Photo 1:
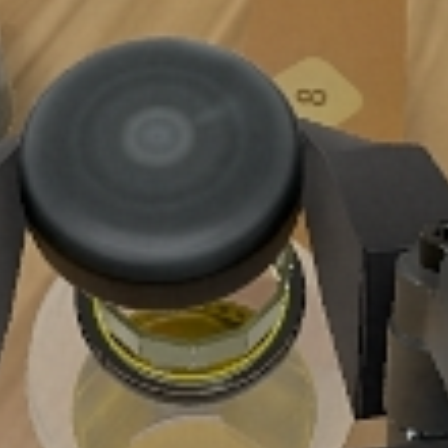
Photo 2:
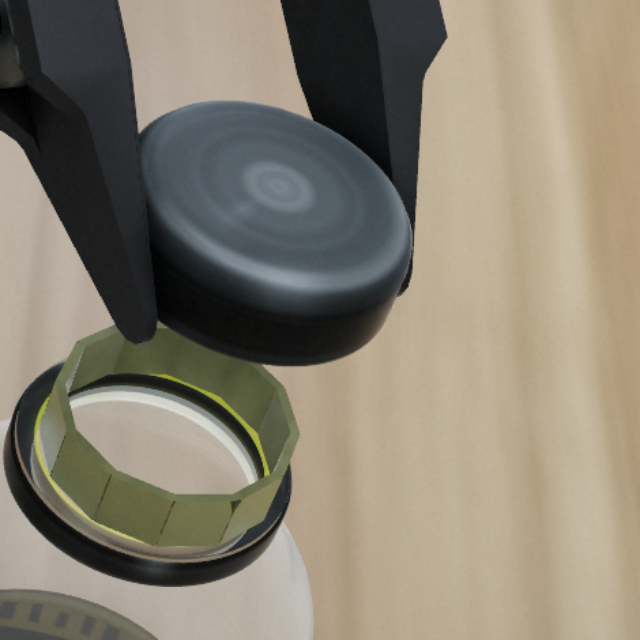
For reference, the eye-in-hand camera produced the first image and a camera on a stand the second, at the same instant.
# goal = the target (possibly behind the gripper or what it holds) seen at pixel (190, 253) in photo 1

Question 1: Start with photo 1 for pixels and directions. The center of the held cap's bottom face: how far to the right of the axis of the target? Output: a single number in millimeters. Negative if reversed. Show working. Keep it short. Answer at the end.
Lower end at (162, 187), target at (190, 253)
Gap along the axis ≈ 26.3 mm
Pushed straight on, it lands at (168, 267)
Its miss has a component of 22.8 px to the left
Scale that way ≈ 5.92 px/mm
Offset = 22.8 / 5.92 = 3.9 mm
=> -3.9
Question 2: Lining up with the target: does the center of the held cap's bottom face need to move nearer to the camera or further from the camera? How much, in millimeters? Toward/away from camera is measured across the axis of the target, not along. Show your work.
Photo 1: lower end at (162, 187), target at (190, 253)
Photo 2: lower end at (247, 259), target at (179, 408)
Let g be the gap along the axis, d the offset away from photo 1's camera, and s the offset to the right in photo 1
s ≈ -3.9 mm
In photo 1 it looks 9.9 mm out along the axis: 0.46 g + 0.89 d + 0.02 s = 9.9
In photo 2 it looks 22.0 mm out along the axis: 0.72 g - 0.5 d - 0.48 s = 22.0
Solving: g = 26.3 mm, d = -2.4 mm
=> 2.4 mm further
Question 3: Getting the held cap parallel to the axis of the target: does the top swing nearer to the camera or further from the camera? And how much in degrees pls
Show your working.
Lower end at (162, 187)
10 mm back along its center line: (159, 149)
If it were straight, that would be at (160, 150)
The difference has a component of 0.2 px further from the camera
At about 5.97 px/mm, that's 0.2 / 5.97 = 0.0 mm
Its top leans asin(0.0 / 10) = 0° that way
=> 0°
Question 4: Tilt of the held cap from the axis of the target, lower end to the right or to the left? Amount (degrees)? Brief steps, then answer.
Lower end at (162, 187)
10 mm back along its center line: (159, 149)
If it were straight, that would be at (160, 150)
The difference has a component of 1.0 px to the left
At about 7.25 px/mm, that's 1.0 / 7.25 = 0.1 mm
Its top leans asin(0.1 / 10) = 1° that way, so its lower end points to the right
=> 1° right
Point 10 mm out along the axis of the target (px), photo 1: (189, 225)
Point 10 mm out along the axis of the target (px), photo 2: (198, 359)
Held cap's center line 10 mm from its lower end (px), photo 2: (270, 205)
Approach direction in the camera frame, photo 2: [-0.36, 0.72, 0.59]
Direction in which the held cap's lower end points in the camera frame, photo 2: [-0.38, 0.72, 0.59]
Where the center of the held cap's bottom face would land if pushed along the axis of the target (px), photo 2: (194, 391)
